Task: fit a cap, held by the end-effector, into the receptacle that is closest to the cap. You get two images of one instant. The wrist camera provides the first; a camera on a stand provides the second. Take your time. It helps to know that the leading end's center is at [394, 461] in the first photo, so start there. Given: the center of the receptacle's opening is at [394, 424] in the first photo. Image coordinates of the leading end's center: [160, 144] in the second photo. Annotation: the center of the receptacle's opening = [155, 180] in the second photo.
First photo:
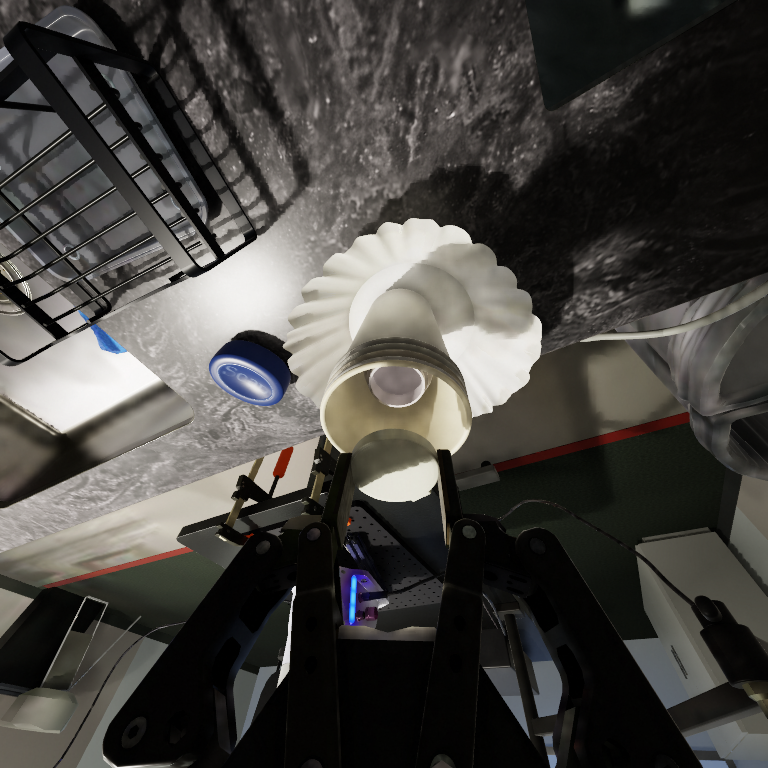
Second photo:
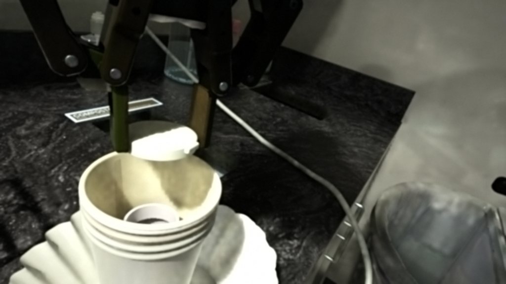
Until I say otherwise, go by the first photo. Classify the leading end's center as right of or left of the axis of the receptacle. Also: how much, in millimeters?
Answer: right, 0.5 mm

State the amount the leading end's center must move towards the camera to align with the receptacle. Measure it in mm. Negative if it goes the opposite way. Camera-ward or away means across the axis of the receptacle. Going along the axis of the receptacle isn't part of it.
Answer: -0.3

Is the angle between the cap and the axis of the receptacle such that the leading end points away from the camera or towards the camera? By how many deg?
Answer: away, 6°

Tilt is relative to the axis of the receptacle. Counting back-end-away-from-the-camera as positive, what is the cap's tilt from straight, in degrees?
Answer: -6 degrees
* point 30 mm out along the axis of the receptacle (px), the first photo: [393, 467]
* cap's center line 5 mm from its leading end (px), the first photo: [394, 469]
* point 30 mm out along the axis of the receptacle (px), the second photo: [159, 139]
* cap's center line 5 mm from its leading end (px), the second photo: [160, 137]
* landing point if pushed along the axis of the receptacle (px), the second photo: [156, 179]
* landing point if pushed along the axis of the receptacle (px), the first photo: [395, 424]

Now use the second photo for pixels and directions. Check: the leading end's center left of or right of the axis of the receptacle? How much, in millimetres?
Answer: right, 0.4 mm

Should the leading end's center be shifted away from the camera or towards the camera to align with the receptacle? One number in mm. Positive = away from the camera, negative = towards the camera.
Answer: -0.4

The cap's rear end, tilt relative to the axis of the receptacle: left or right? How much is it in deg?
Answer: left, 1°
